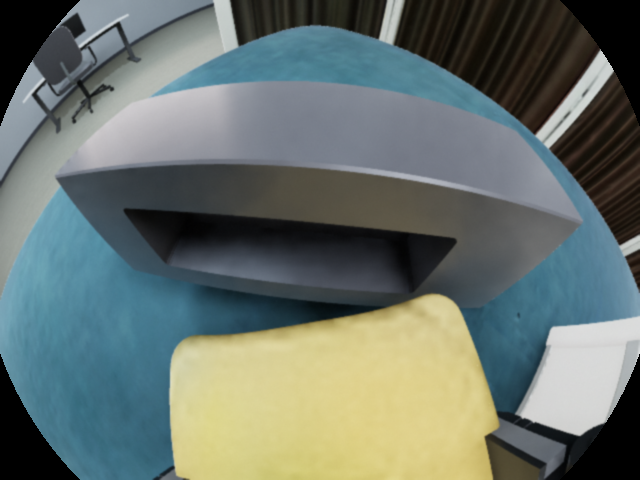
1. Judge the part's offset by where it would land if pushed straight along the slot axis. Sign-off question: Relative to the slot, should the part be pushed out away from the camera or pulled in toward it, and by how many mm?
In toward the camera, 18 mm
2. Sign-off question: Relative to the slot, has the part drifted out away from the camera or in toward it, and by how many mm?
Out away from the camera, 18 mm
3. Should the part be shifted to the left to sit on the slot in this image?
Yes
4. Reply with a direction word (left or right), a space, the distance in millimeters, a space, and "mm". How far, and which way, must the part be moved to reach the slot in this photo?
left 12 mm
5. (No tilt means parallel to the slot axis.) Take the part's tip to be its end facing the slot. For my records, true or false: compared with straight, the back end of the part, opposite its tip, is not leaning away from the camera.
True
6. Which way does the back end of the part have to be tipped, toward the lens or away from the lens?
Away from the lens
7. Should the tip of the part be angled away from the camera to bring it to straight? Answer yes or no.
no
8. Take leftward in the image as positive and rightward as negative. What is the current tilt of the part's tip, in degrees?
14°
